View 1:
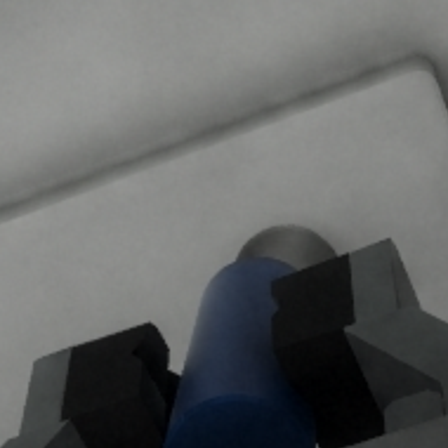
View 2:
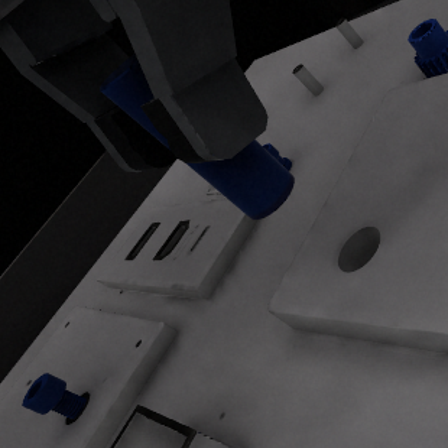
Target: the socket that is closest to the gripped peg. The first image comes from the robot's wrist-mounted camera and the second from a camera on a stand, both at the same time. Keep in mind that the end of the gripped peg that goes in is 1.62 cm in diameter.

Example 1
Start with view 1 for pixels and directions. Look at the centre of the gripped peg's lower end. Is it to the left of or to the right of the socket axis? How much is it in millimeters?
3.3 mm left

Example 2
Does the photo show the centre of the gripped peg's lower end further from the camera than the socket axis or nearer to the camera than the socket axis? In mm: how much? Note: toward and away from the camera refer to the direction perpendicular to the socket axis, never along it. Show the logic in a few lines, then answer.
View 1: leading end at [259, 313], socket at [287, 277]
View 2: leading end at [272, 197], socket at [358, 248]
Let g be the gap along the axis, d the offset away from view 1's camera, and s the offset to the right in view 1
s ≈ -3.3 mm
In view 1 it looks 5.1 mm out along the axis: 0.28 g + 0.96 d + 0.02 s = 5.1
In view 2 it looks 27.2 mm out along the axis: 0.83 g - 0.02 d + 0.56 s = 27.2
Solving: g = 34.9 mm, d = -4.8 mm
So: 4.8 mm nearer

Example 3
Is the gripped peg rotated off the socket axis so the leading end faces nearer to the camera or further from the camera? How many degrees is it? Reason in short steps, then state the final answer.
If it were straight, the gripped peg would be seen about 18° from end-on
It's seen about 19° from end-on
Its back end leans 19 - 18 = 1° further from the camera, so its leading end points nearer to the camera
So: 1° nearer
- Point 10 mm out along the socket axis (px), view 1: [285, 296]
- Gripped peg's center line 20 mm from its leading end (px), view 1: [251, 367]
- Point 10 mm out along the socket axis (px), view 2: [338, 230]
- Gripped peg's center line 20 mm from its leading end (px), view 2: [220, 149]
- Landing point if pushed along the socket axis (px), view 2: [351, 265]
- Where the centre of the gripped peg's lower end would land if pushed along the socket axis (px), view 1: [270, 244]

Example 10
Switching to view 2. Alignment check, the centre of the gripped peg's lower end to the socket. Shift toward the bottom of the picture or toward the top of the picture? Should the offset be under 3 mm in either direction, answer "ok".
Up
